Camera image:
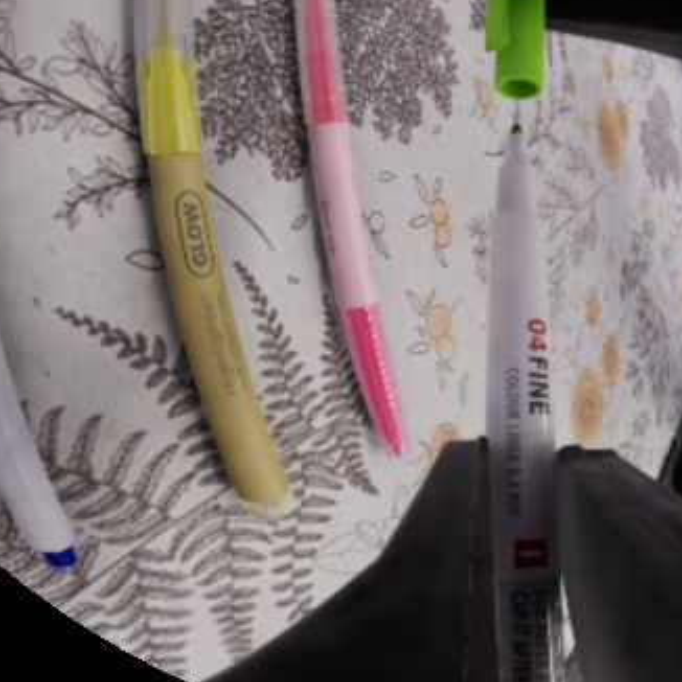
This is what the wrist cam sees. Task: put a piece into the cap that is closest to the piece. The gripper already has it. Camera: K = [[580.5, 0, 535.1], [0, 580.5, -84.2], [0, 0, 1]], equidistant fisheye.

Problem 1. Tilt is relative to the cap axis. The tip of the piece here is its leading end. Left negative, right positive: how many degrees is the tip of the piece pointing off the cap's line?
-2°
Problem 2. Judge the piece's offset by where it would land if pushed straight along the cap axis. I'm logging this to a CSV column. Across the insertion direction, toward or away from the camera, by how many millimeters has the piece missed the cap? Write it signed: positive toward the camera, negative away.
6
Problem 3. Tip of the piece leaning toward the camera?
No
